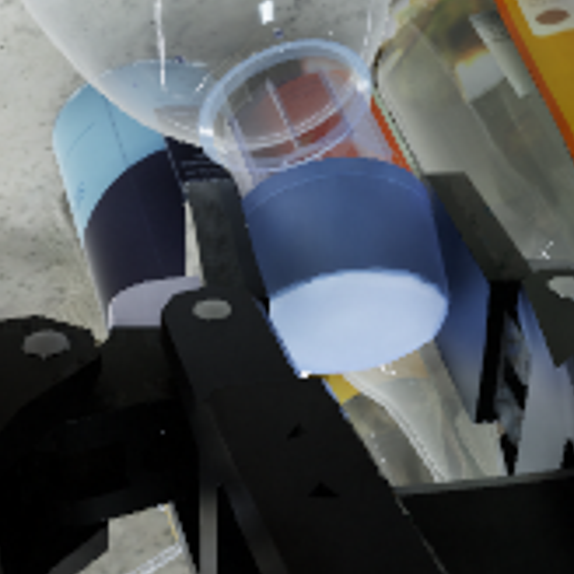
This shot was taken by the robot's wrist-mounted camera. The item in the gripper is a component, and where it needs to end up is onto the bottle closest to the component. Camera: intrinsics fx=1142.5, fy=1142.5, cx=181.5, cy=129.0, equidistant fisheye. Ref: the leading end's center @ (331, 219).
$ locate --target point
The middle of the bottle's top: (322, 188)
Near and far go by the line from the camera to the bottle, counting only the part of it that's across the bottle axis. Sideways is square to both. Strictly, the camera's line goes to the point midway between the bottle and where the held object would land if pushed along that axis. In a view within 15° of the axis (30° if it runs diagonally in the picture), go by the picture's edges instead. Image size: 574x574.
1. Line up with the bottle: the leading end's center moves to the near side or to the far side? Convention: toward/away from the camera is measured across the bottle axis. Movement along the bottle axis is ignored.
Far side
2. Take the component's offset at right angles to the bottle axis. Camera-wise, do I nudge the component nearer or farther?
farther
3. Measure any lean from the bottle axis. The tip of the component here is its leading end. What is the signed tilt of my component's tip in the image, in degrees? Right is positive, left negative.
12°
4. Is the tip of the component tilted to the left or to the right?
The tip is tilted to the right.
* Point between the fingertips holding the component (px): (324, 235)
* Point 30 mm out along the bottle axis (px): (393, 345)
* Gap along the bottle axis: 9.7 mm
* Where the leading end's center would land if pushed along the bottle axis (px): (308, 170)
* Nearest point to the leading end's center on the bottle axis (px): (344, 236)
